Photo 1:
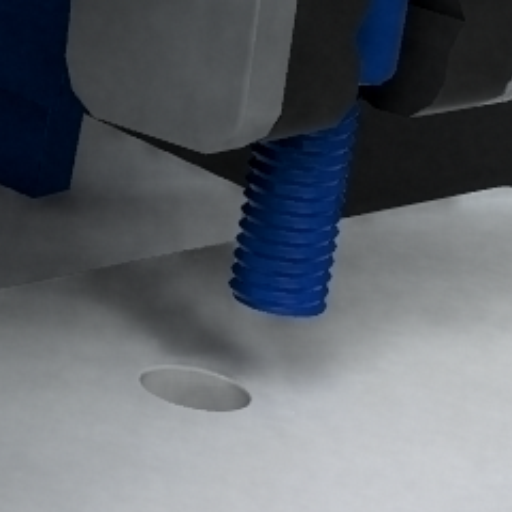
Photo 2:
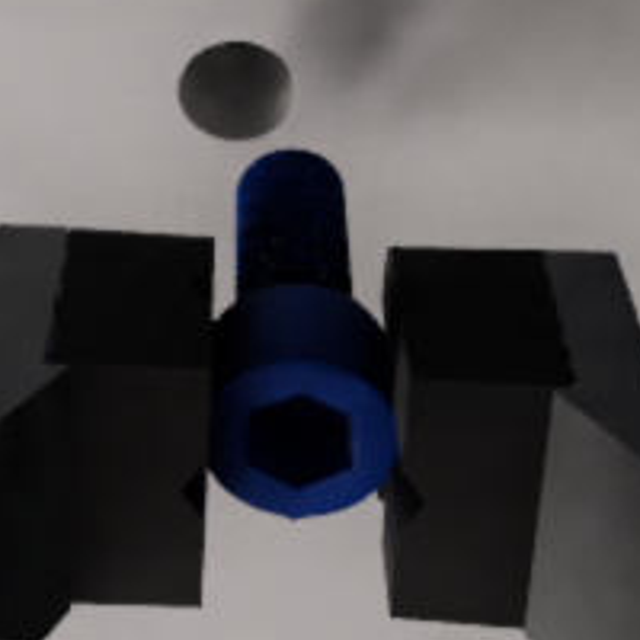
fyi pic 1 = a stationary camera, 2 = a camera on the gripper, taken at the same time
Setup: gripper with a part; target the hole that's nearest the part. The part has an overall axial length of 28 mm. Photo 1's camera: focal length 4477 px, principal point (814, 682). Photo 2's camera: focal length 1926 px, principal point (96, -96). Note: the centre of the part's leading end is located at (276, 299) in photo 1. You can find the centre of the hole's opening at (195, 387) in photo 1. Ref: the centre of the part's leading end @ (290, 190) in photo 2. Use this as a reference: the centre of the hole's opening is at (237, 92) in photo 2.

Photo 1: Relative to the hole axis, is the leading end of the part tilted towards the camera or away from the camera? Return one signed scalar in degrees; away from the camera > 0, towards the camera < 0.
-1.6

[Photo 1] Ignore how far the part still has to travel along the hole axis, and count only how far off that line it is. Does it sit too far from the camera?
Yes.

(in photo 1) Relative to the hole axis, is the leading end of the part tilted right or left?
Right

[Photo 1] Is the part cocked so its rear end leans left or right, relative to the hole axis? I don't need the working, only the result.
Left
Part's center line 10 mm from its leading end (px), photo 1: (296, 183)
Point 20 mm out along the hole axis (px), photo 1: (241, 158)
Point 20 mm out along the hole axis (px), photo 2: (235, 249)
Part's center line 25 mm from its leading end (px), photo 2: (298, 407)
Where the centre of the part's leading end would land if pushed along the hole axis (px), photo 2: (288, 128)
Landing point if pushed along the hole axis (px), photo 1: (257, 393)
